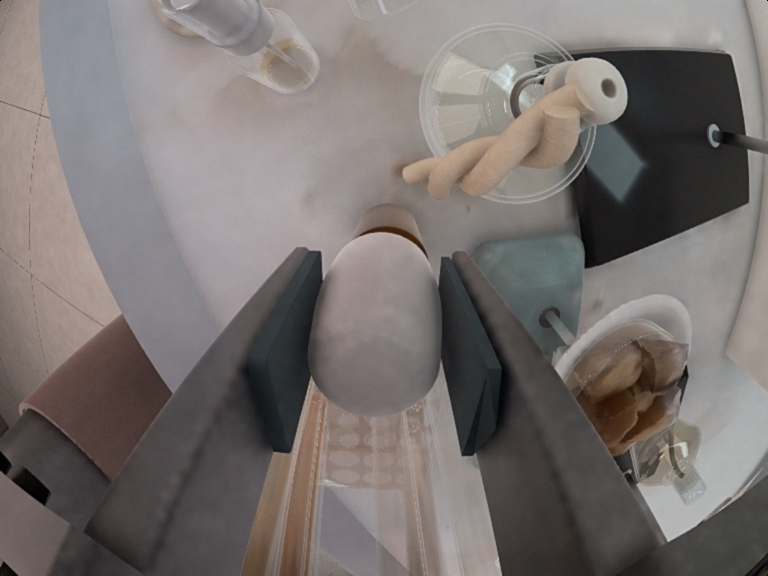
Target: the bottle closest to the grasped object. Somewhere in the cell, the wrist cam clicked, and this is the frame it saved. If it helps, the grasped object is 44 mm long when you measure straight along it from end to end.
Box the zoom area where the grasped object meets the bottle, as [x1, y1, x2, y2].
[190, 140, 480, 430]
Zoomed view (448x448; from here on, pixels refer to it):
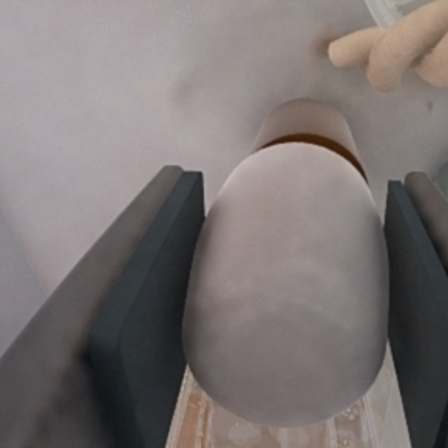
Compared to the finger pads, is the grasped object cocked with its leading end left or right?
right
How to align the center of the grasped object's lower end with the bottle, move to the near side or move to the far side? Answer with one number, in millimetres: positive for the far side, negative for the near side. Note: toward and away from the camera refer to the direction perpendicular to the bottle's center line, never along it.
5.5
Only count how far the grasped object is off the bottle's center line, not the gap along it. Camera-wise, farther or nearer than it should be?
Nearer
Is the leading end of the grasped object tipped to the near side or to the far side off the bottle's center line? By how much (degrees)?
0°
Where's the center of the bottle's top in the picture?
(304, 202)
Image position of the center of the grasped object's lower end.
(295, 219)
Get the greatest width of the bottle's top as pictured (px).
128
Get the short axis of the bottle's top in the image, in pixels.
120
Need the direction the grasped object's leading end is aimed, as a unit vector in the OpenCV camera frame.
[0.03, -0.39, 0.92]
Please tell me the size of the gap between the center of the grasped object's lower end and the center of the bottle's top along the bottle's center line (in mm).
23.6
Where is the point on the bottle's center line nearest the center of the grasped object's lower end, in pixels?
(305, 246)
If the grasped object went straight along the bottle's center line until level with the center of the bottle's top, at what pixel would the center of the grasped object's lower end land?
(296, 180)
